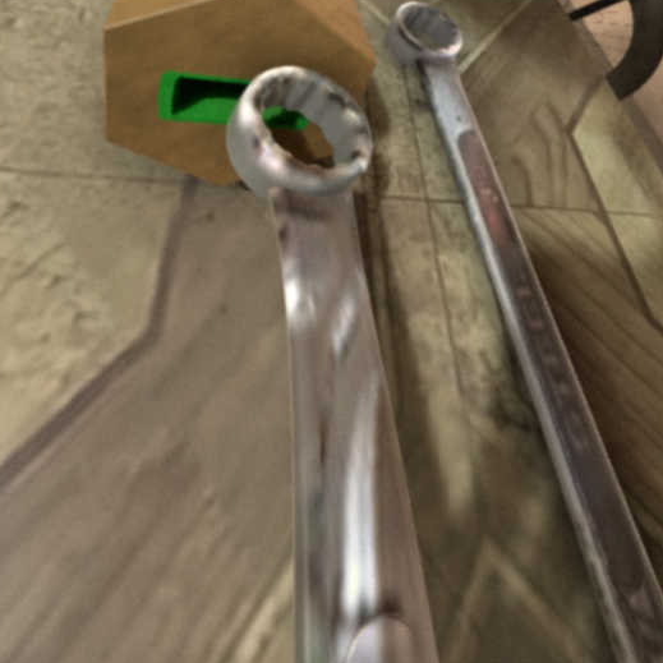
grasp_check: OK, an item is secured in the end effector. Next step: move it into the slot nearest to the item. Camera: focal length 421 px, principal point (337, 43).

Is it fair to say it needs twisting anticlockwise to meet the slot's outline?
Yes
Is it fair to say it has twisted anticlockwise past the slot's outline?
No
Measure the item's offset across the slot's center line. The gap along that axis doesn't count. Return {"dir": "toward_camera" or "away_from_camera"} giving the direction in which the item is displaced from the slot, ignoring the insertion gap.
{"dir": "toward_camera"}
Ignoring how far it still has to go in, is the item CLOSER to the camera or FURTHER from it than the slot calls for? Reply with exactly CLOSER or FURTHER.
CLOSER
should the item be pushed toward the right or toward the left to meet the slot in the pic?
toward the left
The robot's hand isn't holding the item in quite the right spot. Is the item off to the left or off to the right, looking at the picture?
It's off to the right.
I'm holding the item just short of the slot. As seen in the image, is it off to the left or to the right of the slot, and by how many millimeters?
To the right, 10.8 mm
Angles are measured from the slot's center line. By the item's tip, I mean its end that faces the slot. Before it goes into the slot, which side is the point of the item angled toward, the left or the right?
It's angled toward the right.
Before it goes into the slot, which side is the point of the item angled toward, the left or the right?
It's angled toward the right.
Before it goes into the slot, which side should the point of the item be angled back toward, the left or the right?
It should be angled back toward the left.
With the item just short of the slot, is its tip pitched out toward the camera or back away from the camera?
Out toward the camera
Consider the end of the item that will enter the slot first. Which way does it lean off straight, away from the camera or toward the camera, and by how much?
Toward the camera, 3.6°
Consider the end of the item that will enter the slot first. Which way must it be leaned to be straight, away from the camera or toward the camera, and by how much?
Away from the camera, 3.6°
